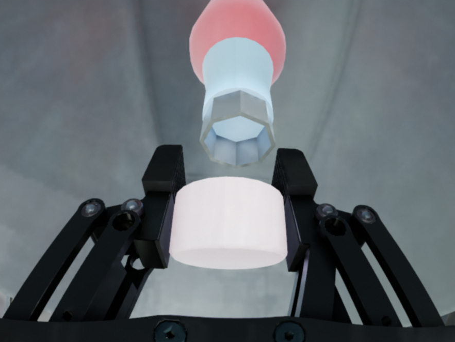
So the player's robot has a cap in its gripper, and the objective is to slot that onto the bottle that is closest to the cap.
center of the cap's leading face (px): (229, 204)
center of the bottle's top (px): (238, 143)
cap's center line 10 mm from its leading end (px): (228, 238)
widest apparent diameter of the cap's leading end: 108 px
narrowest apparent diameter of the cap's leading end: 46 px
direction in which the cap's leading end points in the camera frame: [0.03, -0.86, 0.52]
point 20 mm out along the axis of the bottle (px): (237, 193)
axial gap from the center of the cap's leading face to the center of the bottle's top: 21 mm
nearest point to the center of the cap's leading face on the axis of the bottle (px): (237, 196)
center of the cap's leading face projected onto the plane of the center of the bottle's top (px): (231, 151)

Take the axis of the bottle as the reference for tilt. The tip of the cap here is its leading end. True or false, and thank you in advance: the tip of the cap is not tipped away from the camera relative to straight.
True

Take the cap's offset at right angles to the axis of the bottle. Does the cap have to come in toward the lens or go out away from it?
in

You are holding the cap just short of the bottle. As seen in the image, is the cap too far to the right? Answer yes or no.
No

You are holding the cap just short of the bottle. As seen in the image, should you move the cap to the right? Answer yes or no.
Yes
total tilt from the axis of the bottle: 9 degrees
